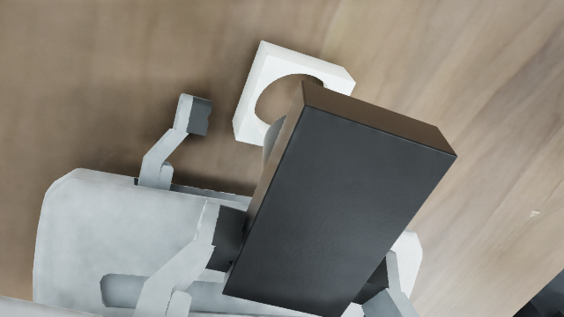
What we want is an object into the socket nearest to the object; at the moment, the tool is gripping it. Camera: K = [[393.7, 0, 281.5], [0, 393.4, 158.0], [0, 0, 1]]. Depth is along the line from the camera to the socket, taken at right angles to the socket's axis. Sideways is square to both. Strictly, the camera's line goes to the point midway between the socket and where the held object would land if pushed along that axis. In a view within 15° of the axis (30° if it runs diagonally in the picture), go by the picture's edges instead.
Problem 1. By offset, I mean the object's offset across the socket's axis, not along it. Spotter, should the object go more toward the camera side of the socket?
Yes
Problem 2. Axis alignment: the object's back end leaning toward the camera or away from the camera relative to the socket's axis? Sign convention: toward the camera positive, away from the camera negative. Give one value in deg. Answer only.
+6
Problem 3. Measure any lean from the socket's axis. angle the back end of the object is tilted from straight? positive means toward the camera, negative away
+6°
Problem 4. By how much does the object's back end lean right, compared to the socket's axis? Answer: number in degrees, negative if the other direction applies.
-9
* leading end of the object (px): (302, 145)
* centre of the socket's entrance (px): (294, 111)
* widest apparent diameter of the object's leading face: 78 px
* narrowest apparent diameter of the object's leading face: 66 px
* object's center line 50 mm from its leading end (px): (309, 218)
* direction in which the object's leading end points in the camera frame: [-0.01, -0.55, 0.83]
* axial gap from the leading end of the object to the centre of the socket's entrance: 22 mm
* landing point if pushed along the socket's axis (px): (292, 121)
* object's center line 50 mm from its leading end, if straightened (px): (333, 221)
